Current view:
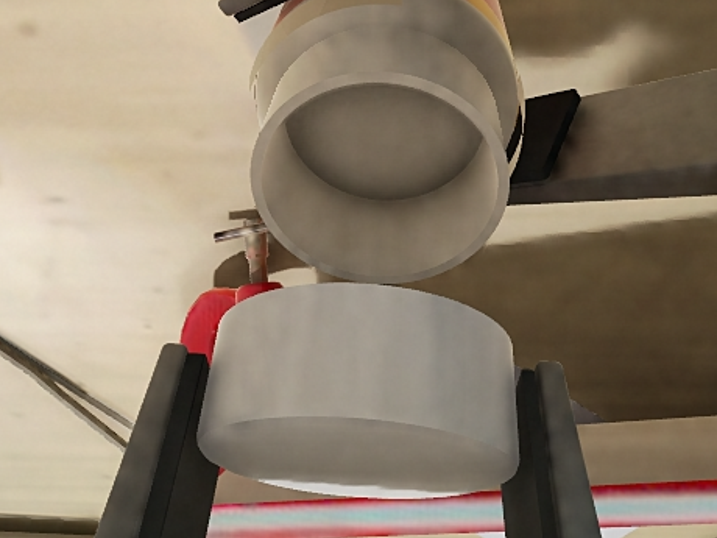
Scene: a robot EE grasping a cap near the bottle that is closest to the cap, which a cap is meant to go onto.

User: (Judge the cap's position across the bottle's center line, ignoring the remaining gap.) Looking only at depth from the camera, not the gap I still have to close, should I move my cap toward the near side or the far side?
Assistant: Toward the near side.

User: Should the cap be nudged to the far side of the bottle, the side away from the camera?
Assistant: No

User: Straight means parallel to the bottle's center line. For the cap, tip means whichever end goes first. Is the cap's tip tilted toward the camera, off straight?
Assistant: Yes.

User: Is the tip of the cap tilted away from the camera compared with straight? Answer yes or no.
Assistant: no
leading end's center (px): (364,348)
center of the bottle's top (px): (378,189)
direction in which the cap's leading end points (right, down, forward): [0.07, -0.80, 0.60]
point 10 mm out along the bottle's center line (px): (376,224)
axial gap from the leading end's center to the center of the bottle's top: 15.1 mm
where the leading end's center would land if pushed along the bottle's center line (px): (368,289)
